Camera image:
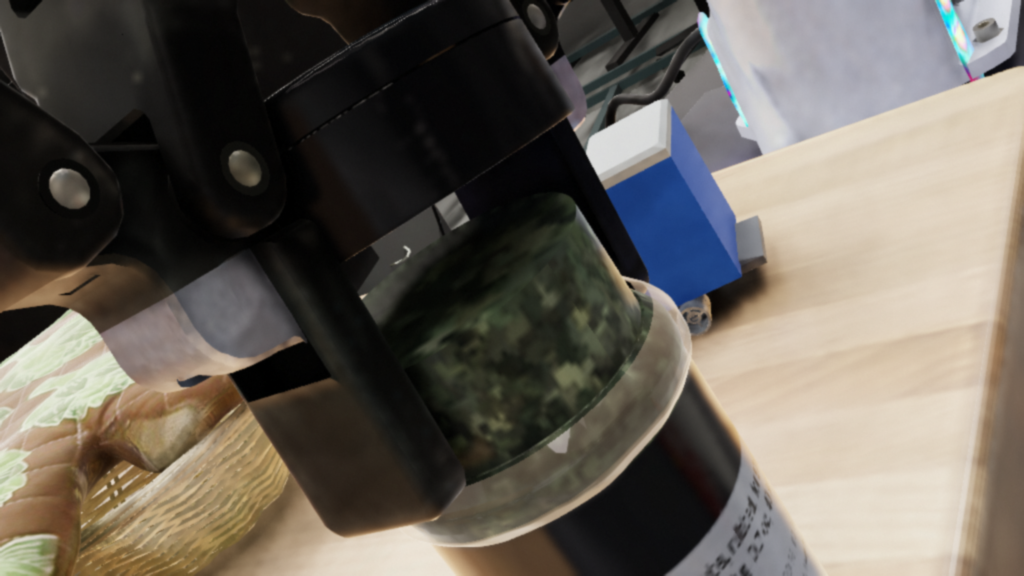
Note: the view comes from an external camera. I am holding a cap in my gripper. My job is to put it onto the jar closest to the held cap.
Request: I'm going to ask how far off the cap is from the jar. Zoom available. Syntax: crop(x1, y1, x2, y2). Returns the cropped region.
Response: crop(200, 16, 760, 576)
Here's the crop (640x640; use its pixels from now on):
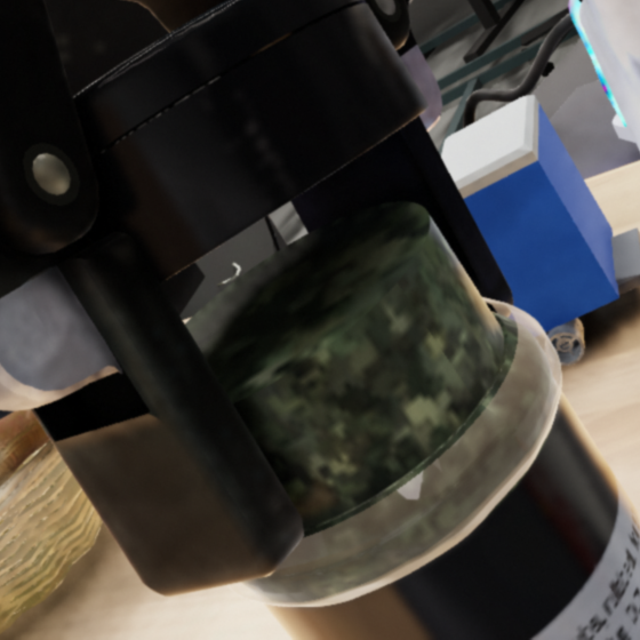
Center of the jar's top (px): (278, 306)
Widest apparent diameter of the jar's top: 355 px
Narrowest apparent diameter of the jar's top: 108 px
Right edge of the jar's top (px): (422, 204)
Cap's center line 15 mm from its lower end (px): (177, 111)
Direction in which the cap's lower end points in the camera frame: [0.53, 0.84, 0.13]
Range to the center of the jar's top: 14.2 cm
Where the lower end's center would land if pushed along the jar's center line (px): (294, 287)
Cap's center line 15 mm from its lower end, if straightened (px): (173, 115)
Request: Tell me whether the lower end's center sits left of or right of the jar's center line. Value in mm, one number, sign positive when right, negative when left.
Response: +3
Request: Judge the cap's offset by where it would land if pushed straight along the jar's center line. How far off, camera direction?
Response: 2 mm too far from the camera.
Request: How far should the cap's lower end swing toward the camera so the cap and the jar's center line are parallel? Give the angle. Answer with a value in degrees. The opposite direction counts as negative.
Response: -12
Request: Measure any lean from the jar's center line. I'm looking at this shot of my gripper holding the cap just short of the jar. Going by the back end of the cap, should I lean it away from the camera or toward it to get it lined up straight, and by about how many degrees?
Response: Toward the camera, 12°
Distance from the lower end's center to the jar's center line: 4 mm
